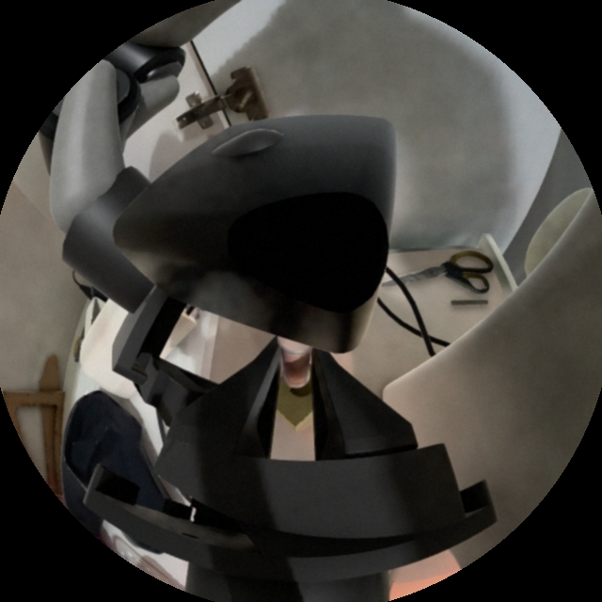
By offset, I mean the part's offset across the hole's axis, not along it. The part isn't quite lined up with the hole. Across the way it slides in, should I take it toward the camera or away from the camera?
away
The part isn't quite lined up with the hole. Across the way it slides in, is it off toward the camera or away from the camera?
toward
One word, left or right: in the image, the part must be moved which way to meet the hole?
right
